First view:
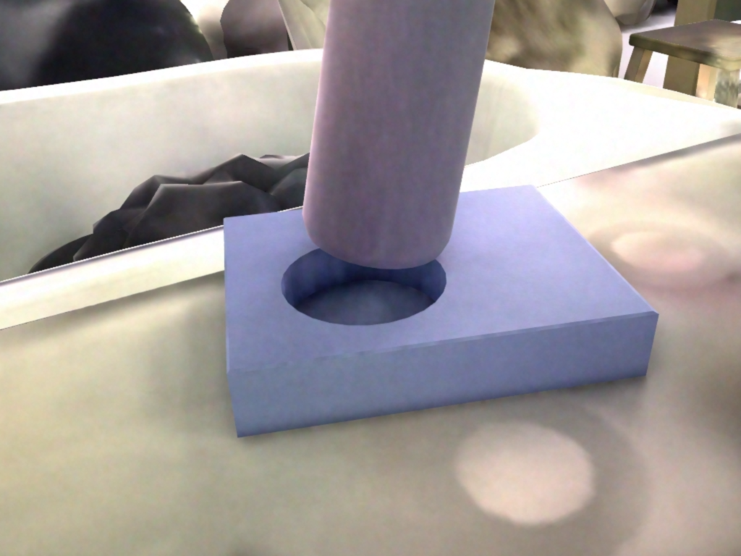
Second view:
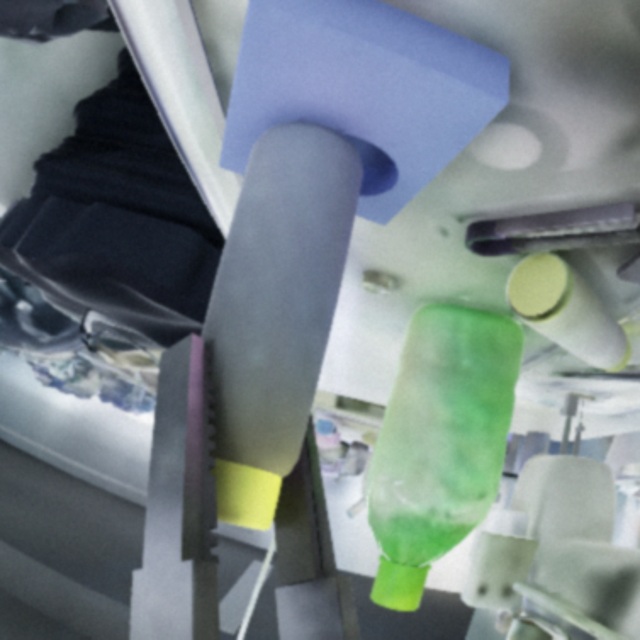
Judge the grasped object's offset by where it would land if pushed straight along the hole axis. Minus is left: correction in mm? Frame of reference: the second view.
12 mm
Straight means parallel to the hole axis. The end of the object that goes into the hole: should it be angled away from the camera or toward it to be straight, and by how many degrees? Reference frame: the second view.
Toward the camera, 9°
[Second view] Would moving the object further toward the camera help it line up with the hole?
No
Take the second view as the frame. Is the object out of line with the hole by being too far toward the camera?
Yes
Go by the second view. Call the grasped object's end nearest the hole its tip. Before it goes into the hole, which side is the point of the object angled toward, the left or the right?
It's angled toward the left.
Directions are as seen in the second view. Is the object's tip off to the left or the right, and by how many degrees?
The left, 3°
